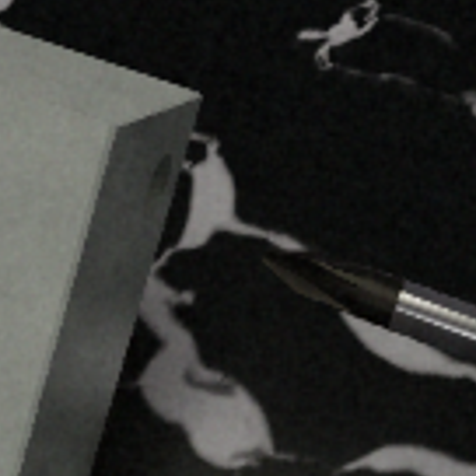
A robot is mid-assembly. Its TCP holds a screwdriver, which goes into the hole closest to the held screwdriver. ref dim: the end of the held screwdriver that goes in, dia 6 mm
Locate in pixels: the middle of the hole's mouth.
[157, 187]
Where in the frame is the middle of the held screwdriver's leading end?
[265, 255]
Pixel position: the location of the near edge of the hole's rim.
[149, 183]
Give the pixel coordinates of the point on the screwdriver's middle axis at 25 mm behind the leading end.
[474, 334]
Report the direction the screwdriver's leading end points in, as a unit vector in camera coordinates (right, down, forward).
[-0.91, -0.34, 0.25]
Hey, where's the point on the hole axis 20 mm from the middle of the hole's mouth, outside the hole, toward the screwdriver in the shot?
[321, 246]
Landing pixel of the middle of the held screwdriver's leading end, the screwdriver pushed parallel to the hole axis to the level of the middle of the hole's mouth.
[155, 215]
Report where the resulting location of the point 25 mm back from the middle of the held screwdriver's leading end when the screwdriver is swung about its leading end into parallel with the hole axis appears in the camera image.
[475, 332]
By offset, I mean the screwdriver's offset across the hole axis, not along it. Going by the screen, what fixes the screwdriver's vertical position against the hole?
Bring it higher
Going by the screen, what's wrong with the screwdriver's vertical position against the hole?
It's low
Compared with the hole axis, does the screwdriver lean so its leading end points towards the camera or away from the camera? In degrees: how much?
Away, 1 degree
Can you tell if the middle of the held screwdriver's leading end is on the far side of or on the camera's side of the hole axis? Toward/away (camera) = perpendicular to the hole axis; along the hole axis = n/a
Far side
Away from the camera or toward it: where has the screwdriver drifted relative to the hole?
Away from it
